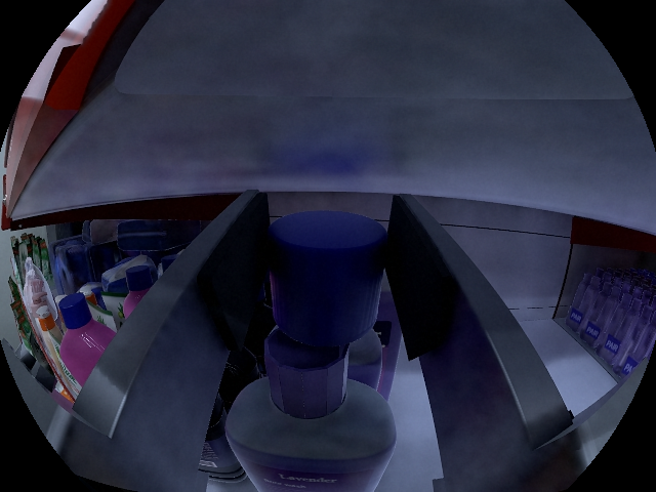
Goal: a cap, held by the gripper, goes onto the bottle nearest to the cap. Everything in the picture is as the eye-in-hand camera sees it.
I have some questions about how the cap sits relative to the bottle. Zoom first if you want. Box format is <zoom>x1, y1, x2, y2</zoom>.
<zoom>170, 180, 430, 440</zoom>
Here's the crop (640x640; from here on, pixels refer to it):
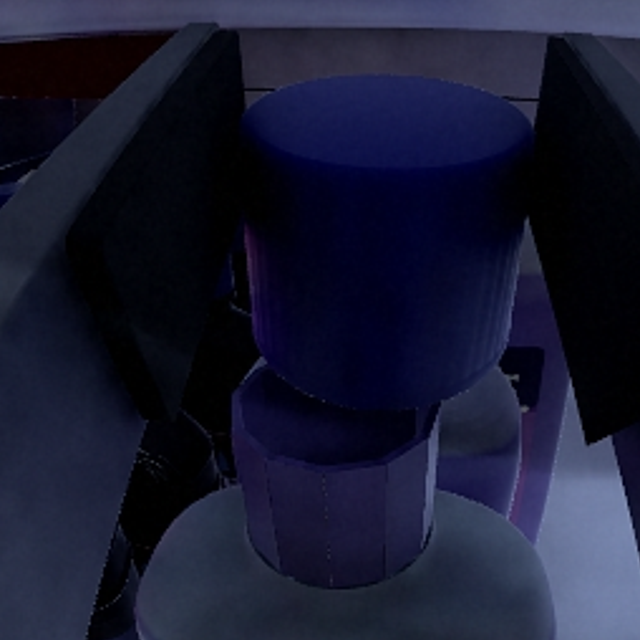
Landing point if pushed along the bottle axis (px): [380, 388]
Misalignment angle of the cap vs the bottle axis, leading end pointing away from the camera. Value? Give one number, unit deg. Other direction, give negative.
+11
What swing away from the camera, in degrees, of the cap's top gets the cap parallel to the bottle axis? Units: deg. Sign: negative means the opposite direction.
+11
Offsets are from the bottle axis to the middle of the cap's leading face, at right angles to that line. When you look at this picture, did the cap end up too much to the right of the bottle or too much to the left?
right
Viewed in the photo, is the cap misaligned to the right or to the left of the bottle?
Right
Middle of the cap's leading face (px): [381, 316]
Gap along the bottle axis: 0.013 m
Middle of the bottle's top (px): [333, 402]
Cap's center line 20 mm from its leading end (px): [384, 201]
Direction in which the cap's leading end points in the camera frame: [-0.03, 0.92, 0.40]
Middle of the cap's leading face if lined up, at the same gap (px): [330, 329]
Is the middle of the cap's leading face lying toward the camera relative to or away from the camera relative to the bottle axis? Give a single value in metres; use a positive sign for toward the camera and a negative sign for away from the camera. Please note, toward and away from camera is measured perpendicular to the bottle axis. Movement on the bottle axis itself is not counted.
-0.004
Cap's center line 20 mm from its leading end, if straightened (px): [382, 191]
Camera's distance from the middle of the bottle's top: 9.3 cm
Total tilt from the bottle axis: 11 degrees
